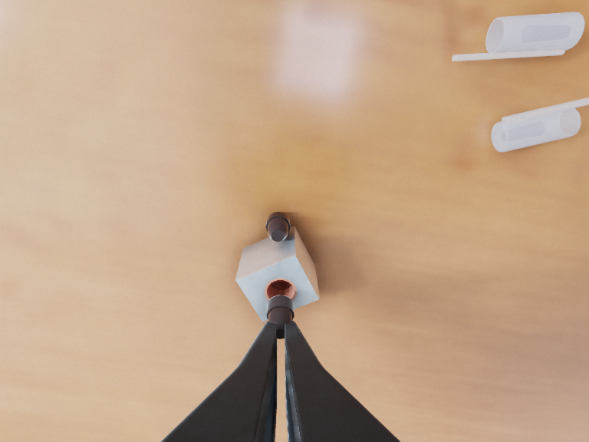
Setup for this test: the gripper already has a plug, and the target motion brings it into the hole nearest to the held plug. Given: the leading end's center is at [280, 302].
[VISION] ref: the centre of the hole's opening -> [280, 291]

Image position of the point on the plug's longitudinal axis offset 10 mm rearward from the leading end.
[280, 326]
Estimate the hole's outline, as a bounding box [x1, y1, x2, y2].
[266, 280, 294, 303]
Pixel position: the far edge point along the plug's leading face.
[280, 312]
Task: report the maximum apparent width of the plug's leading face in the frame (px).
27
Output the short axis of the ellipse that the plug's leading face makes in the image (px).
19
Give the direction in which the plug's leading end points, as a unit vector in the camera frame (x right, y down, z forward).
[-0.03, -0.55, 0.84]
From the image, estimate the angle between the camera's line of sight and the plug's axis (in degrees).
46.9
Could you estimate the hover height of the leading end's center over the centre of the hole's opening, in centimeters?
0.42
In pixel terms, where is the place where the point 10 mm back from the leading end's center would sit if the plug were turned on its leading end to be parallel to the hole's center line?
[280, 322]
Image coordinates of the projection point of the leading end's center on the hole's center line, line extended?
[280, 299]
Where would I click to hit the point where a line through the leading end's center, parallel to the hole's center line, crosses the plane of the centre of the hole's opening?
[280, 295]
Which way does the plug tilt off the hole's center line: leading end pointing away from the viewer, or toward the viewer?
toward
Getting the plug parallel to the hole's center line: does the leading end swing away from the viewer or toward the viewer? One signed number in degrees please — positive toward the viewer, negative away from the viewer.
-9.6
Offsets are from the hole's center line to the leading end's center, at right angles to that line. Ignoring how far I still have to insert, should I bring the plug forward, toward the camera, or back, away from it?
I should bring it forward.
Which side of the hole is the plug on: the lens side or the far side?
the far side
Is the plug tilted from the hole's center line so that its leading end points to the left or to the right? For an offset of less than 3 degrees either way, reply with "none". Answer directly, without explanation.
none
